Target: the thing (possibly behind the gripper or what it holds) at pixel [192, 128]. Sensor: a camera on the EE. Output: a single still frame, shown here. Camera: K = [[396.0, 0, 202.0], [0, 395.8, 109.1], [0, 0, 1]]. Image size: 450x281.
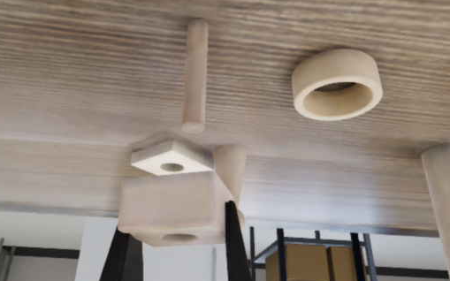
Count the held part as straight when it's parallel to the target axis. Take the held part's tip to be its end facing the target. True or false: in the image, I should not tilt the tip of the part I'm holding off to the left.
True

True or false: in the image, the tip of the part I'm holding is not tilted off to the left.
False

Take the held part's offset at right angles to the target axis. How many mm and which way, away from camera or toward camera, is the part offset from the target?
2.9 mm toward the camera.

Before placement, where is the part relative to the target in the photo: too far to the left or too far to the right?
It's too far to the left.

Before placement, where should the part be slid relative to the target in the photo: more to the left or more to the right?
It should be slid more to the right.
